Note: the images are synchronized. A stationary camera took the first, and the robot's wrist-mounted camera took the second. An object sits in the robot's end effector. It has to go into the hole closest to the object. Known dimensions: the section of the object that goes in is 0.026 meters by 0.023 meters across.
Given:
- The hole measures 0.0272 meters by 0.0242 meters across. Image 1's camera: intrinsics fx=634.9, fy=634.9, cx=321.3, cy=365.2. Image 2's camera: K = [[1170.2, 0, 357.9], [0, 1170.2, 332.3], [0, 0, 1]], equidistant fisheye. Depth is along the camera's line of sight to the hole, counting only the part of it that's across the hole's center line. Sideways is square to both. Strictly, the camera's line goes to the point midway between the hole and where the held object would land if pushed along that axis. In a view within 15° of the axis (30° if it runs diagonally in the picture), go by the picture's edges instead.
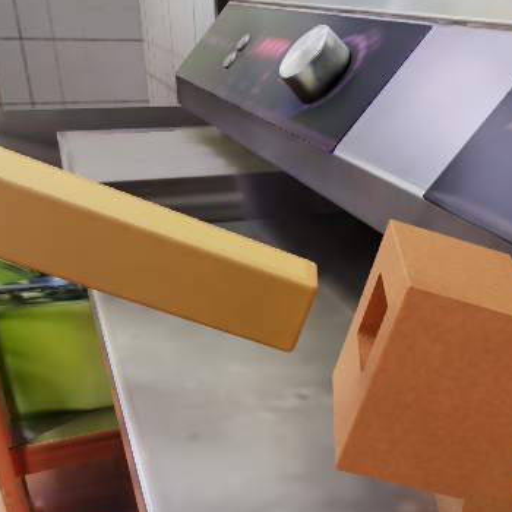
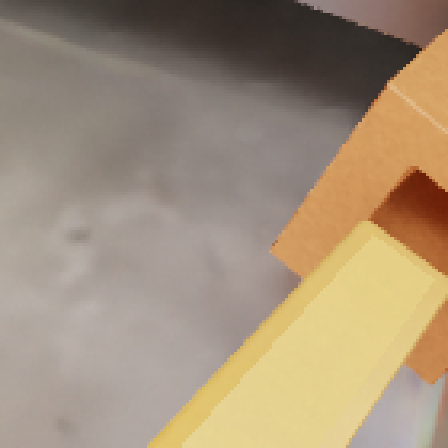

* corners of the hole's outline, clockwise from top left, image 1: (380, 270), (388, 307), (361, 375), (356, 333)
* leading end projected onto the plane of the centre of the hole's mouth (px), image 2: (426, 234)
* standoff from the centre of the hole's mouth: 21 mm
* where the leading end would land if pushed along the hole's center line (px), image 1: (369, 324)
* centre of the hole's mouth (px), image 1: (371, 321)
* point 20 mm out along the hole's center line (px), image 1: (310, 304)

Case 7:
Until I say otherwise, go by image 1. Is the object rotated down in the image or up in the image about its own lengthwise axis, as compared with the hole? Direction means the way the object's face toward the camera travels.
up
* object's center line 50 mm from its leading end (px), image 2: (286, 409)

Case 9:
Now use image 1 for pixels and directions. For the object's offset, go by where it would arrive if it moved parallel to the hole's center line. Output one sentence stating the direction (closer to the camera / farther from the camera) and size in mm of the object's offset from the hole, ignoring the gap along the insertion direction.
The object is 1 mm farther from the camera.

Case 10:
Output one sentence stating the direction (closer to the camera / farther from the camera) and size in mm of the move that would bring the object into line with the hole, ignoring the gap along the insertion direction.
Move it 1 mm closer to the camera.

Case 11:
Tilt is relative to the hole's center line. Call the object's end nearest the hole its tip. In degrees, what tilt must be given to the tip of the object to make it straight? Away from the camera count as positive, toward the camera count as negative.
-2°

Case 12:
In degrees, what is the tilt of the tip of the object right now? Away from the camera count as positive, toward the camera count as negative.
+2°

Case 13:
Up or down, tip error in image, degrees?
Down 4°

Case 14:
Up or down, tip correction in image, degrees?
Up 4°

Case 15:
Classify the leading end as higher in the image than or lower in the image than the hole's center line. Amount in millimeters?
lower, 1 mm

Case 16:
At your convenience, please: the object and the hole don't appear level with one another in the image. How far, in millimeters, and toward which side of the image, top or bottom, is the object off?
Toward the bottom, 1 mm
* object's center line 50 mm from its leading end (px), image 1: (149, 253)
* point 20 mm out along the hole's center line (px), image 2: (395, 277)
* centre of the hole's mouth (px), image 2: (431, 232)
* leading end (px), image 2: (388, 281)
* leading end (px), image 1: (306, 307)

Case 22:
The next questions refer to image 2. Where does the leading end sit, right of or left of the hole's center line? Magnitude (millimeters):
left, 1 mm
